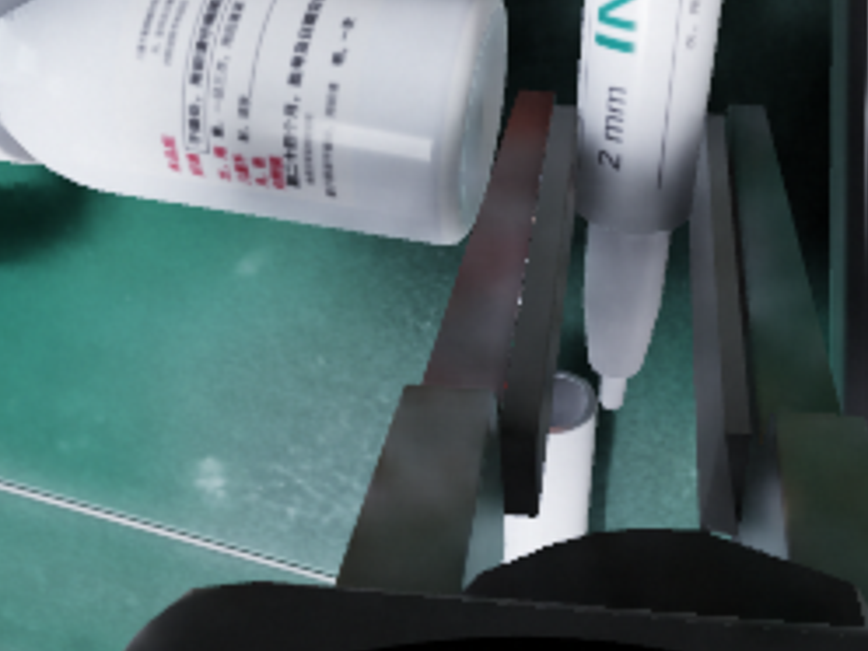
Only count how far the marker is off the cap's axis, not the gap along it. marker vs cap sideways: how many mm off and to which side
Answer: 9.0 mm, right
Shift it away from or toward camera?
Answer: Away
